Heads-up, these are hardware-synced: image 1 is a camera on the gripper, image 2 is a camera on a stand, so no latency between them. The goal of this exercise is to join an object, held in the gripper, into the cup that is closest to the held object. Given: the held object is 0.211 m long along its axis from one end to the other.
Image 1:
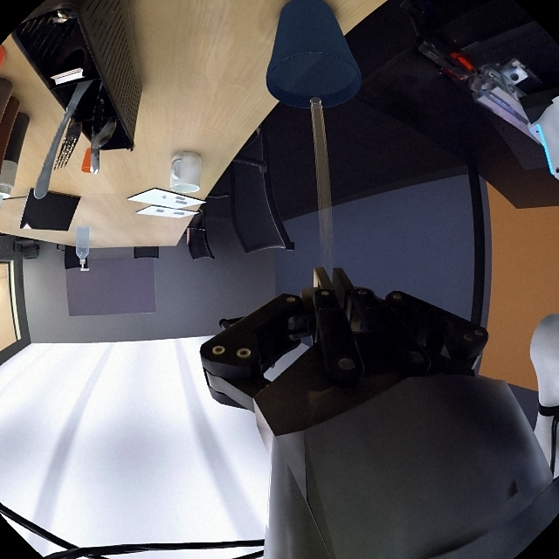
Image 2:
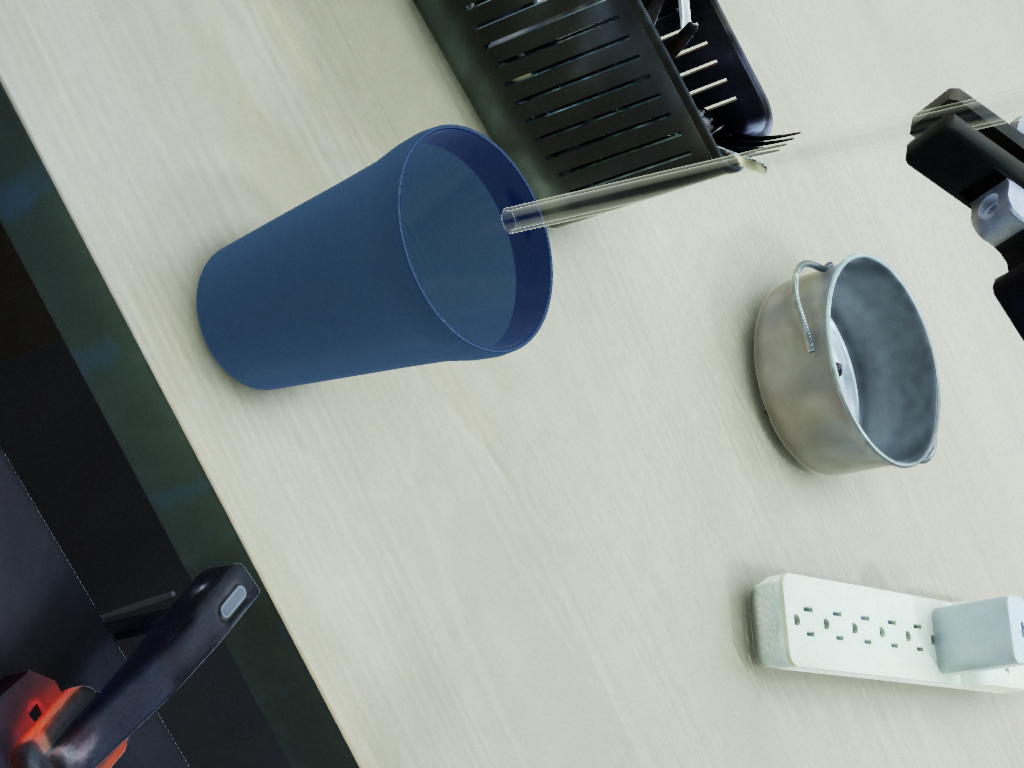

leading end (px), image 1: (315, 100)
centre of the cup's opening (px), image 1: (313, 84)
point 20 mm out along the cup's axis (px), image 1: (315, 100)
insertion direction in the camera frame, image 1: [-0.01, -1.00, -0.07]
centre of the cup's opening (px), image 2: (479, 238)
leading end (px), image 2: (508, 220)
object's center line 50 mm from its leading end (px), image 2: (630, 193)
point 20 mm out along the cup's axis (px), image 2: (521, 223)
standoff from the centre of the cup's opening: 17.0 mm
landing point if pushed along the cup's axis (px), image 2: (472, 233)
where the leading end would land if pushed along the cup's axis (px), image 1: (314, 86)
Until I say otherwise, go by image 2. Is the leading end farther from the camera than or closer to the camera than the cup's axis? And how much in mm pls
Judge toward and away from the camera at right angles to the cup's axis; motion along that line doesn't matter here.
closer, 2.9 mm
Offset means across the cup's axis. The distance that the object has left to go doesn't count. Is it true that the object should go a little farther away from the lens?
Yes
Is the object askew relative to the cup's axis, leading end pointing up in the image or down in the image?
up
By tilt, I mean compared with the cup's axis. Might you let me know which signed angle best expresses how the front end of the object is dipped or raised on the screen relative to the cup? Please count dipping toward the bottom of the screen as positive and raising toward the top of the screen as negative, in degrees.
-6°
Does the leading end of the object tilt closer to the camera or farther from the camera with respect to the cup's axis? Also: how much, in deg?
closer, 4 degrees
